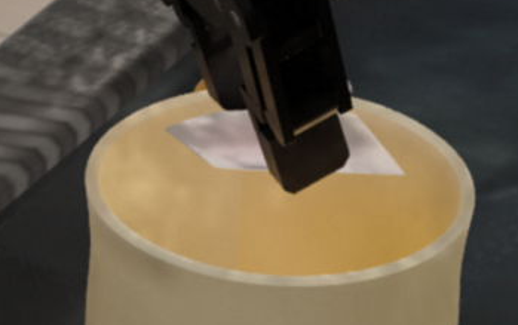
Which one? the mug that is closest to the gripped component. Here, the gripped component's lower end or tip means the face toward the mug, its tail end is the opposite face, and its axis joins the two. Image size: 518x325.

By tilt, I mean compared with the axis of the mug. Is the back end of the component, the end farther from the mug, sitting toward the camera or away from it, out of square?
Away from it
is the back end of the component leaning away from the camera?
yes
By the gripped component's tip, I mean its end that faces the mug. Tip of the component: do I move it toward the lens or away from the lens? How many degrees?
Away from the lens, 4°
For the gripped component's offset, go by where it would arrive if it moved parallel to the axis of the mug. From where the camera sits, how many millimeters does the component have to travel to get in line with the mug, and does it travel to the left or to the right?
5.0 mm, to the right
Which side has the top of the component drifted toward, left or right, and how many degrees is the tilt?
Right, 15°
